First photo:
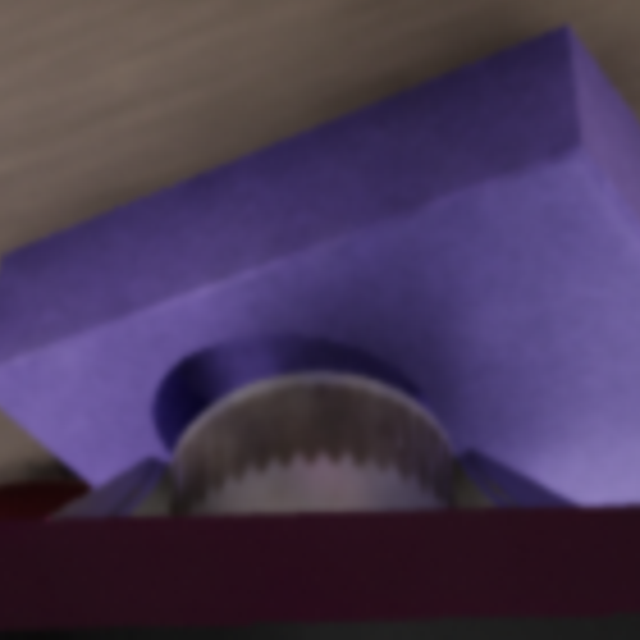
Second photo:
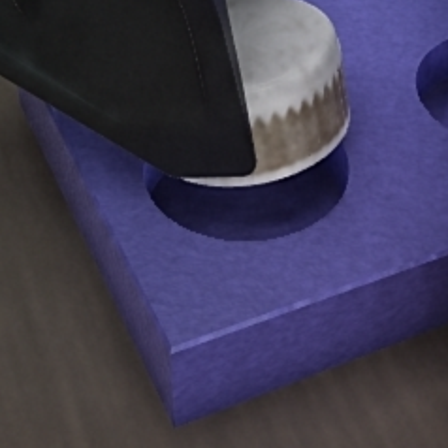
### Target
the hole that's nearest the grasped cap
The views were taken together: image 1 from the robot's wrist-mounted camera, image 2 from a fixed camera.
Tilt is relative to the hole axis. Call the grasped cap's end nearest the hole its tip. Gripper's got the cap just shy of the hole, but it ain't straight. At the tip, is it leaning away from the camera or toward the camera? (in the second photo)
Toward
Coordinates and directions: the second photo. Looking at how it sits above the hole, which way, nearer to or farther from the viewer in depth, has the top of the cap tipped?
Away from the viewer
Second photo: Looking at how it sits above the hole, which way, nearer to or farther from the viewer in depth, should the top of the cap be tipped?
Toward the viewer
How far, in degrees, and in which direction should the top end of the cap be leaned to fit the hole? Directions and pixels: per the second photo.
8° to the right
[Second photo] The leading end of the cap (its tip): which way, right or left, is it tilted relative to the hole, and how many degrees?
Right, 8°
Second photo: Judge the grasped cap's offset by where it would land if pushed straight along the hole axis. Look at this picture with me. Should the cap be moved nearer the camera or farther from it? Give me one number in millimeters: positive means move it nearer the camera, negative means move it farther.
+2.5 mm
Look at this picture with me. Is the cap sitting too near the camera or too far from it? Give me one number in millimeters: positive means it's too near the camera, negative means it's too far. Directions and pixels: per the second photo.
-2.5 mm
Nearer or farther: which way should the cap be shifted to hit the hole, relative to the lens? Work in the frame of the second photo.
Nearer
